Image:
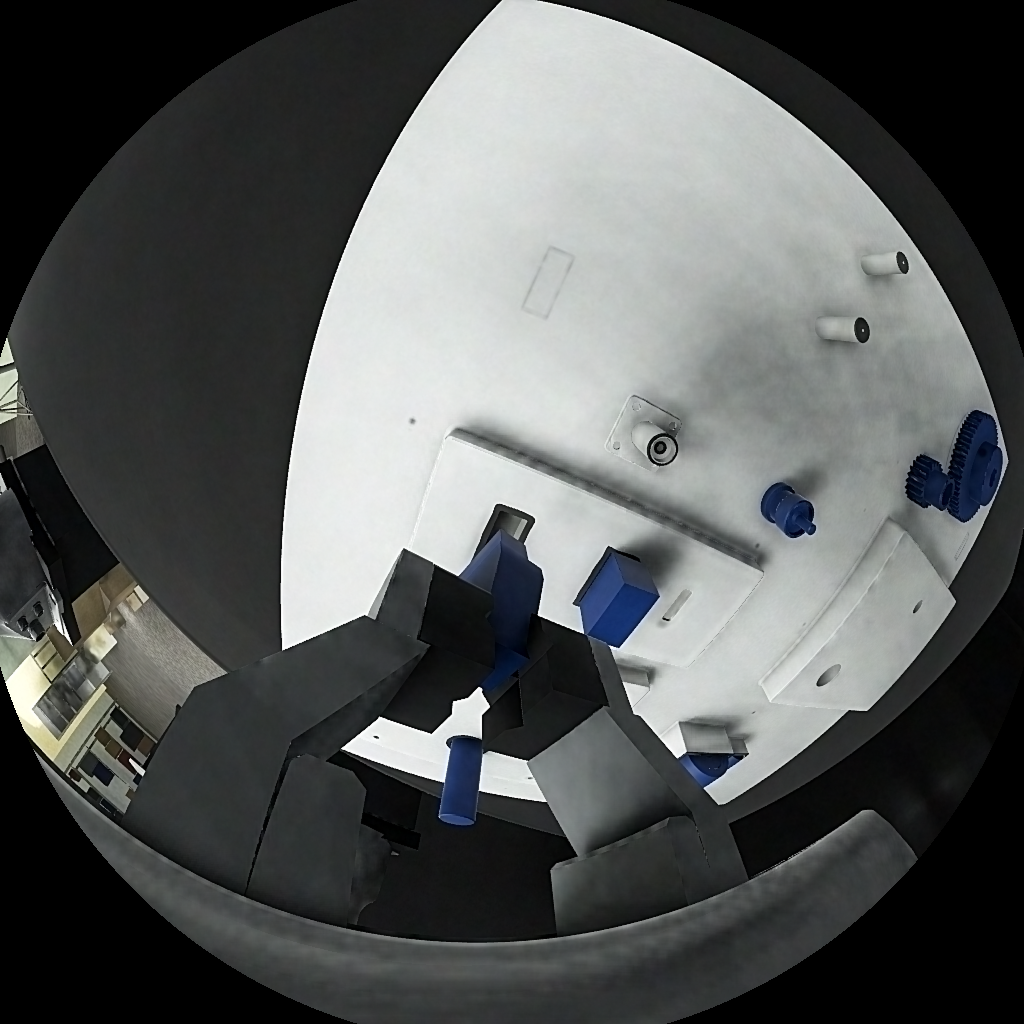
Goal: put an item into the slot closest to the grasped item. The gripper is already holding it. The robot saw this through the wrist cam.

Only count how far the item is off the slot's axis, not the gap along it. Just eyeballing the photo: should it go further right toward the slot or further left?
It should go further right.
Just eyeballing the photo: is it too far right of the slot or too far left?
It's too far left.
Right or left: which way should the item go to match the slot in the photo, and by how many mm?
Right, 2.8 mm
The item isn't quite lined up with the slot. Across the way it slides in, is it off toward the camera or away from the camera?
toward
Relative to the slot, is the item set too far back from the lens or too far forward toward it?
Too far forward toward the lens, 10.5 mm.
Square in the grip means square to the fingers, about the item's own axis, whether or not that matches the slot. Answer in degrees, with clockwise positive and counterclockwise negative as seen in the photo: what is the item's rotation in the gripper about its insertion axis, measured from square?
+6.7°
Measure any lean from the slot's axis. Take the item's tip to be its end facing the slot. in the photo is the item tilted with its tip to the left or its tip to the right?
left
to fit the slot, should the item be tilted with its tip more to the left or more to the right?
right
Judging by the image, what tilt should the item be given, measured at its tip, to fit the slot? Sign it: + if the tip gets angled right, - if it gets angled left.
5.8°
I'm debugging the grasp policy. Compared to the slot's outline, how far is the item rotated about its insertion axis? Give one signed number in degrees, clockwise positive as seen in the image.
16.9°
